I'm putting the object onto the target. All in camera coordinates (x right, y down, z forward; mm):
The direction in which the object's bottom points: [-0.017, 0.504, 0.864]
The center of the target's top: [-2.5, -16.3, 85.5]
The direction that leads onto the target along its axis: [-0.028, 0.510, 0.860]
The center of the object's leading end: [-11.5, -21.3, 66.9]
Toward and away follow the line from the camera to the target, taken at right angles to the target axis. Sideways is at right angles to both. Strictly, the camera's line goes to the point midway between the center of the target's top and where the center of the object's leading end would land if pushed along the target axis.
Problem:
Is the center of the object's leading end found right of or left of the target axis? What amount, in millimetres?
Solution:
10 mm left

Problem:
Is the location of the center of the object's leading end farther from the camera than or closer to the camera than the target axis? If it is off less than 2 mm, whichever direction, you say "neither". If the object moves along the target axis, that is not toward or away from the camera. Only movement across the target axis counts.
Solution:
closer

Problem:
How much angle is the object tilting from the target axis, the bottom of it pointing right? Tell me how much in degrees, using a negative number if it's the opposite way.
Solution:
1
